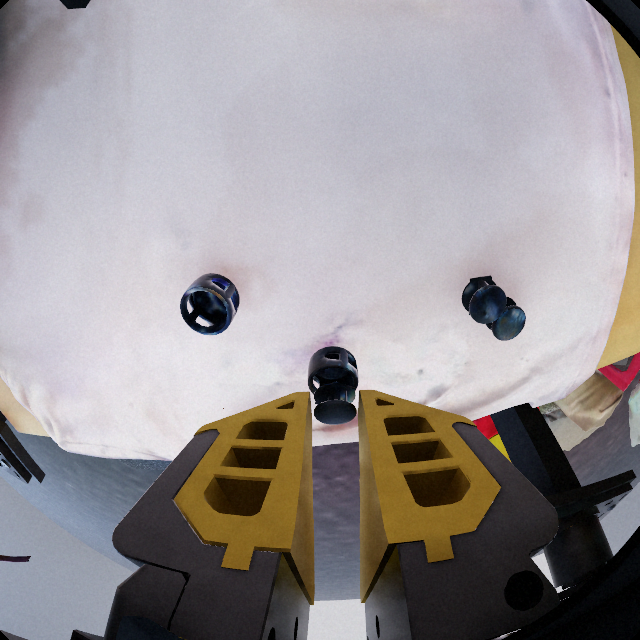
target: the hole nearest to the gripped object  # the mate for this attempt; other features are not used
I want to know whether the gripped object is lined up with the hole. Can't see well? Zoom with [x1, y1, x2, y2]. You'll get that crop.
[270, 330, 370, 430]
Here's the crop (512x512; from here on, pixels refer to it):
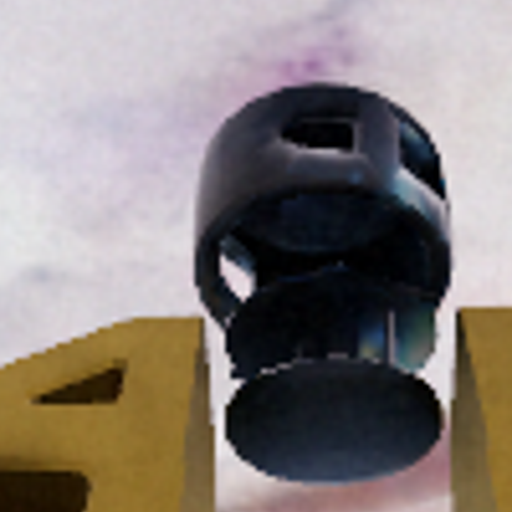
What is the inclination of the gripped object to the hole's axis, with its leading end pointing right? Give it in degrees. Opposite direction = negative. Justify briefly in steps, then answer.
Leading end at (331, 330)
10 mm back along its center line: (334, 471)
If it were straight, that would be at (334, 452)
The difference has a component of 0.6 px right
At about 17.38 px/mm, that's 0.6 / 17.38 = 0.0 mm
Its back end leans asin(0.0 / 10) = 0° that way
Final answer: 0
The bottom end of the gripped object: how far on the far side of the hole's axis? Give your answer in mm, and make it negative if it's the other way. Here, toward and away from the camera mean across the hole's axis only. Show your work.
Leading end at (331, 330), hole at (323, 280)
Gap along the axis ≈ 1.9 mm
Pushed straight in, it lands at (330, 309)
Its miss has a component of 30.0 px to the far side
Scale that way ≈ 11.57 px/mm
Offset = 30.0 / 11.57 = 2.6 mm
Final answer: 2.6
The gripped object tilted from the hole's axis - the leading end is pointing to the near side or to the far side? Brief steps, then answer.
Leading end at (331, 330)
10 mm back along its center line: (334, 471)
If it were straight, that would be at (334, 452)
The difference has a component of 22.1 px to the far side
At about 11.06 px/mm, that's 22.1 / 11.06 = 2.0 mm
Its back end leans asin(2.0 / 10) = 12° that way, so its leading end points to the near side
Final answer: Near side
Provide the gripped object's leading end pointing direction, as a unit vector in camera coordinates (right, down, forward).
[0.01, -0.67, 0.74]
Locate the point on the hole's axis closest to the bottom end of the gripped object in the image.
(323, 300)
